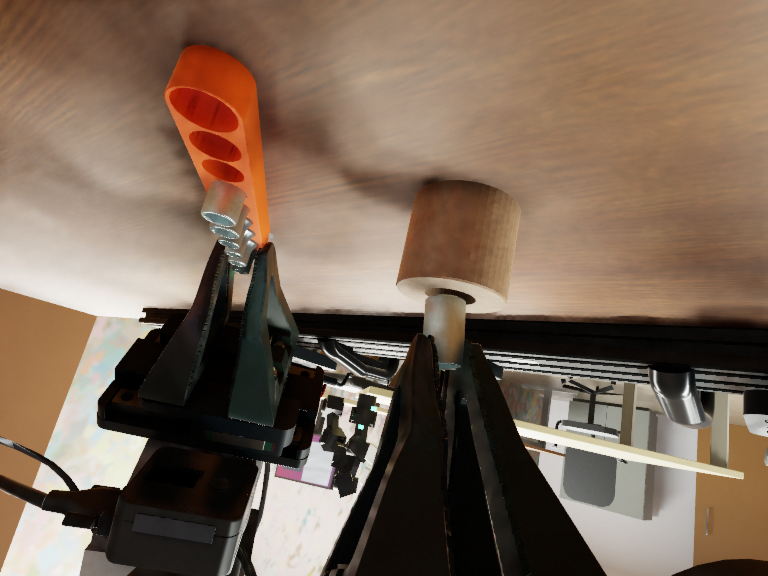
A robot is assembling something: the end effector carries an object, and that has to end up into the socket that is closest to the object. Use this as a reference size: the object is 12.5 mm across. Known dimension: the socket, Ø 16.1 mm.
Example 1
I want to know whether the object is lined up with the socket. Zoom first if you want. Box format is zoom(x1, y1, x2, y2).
zoom(400, 260, 550, 410)
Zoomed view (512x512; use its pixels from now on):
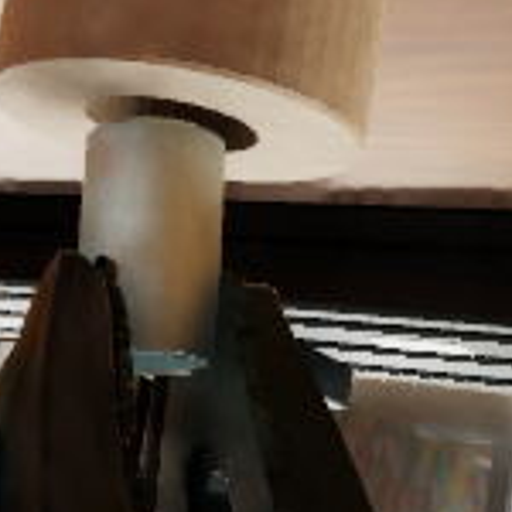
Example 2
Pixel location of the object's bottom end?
[155, 137]
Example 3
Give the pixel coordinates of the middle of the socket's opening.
[170, 125]
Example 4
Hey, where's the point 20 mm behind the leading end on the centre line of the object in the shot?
[142, 358]
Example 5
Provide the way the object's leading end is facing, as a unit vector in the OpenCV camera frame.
[0.10, -0.94, 0.32]
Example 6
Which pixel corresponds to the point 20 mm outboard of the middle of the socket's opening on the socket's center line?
[130, 339]
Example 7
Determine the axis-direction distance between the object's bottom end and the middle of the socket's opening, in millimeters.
2.0 mm
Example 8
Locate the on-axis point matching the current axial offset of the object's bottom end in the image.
[166, 145]
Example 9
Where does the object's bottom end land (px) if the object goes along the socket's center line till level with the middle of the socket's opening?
[159, 116]
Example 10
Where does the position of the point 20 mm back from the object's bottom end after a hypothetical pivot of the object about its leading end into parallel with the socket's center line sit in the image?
[114, 355]
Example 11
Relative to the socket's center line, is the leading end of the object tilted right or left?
Left
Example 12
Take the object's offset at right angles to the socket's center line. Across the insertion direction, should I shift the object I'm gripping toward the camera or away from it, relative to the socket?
I should shift it away from the camera.
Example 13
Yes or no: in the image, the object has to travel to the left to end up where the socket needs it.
No
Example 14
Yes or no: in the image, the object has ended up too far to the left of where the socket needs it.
Yes
